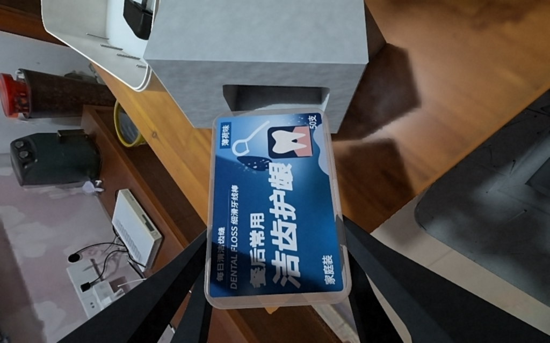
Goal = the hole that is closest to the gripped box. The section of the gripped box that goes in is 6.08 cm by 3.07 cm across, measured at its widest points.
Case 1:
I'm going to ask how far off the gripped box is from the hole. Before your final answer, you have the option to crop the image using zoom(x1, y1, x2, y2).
zoom(120, 0, 450, 330)
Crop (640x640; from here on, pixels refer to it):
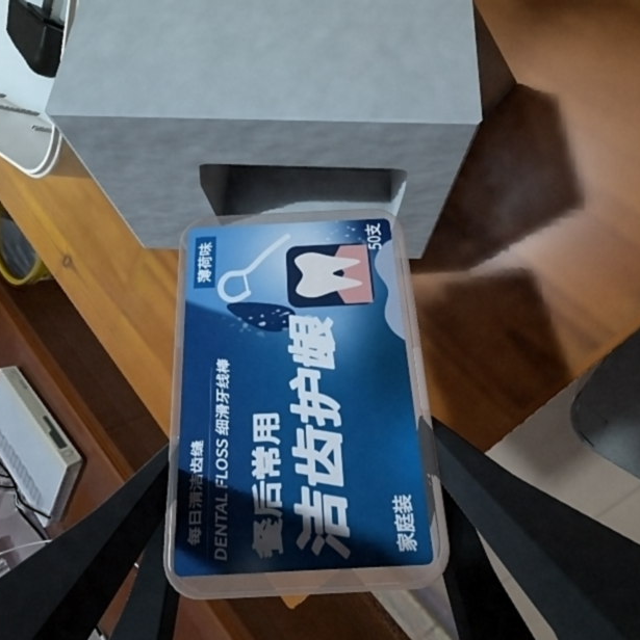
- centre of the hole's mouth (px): (301, 200)
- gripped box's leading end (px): (291, 238)
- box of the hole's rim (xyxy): [192, 163, 410, 232]
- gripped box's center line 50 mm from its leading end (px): (300, 406)
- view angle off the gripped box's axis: 58.3 degrees
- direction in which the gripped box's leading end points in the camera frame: [-0.06, -0.94, 0.34]
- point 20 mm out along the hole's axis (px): (297, 255)
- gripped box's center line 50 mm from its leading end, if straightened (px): (277, 406)
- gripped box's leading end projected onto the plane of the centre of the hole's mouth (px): (295, 186)
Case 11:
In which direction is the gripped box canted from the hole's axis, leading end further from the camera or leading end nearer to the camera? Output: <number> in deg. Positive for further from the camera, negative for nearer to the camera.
1.0
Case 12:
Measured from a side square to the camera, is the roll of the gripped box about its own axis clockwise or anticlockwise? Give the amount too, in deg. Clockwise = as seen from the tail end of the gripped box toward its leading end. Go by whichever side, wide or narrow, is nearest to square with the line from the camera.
anticlockwise, 0.5 degrees
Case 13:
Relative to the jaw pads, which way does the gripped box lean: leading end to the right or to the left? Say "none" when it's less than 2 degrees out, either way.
none
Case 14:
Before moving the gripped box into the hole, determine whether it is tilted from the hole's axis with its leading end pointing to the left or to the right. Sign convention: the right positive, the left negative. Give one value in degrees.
-6.9
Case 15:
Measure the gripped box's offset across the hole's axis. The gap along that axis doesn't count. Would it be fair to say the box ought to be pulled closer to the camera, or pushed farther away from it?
pushed
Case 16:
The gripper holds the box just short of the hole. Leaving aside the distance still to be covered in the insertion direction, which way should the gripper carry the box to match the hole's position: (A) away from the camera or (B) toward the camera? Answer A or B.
A
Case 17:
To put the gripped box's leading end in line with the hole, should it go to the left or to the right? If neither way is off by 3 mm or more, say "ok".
ok
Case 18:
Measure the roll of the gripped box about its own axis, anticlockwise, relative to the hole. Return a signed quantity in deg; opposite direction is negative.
-1.2
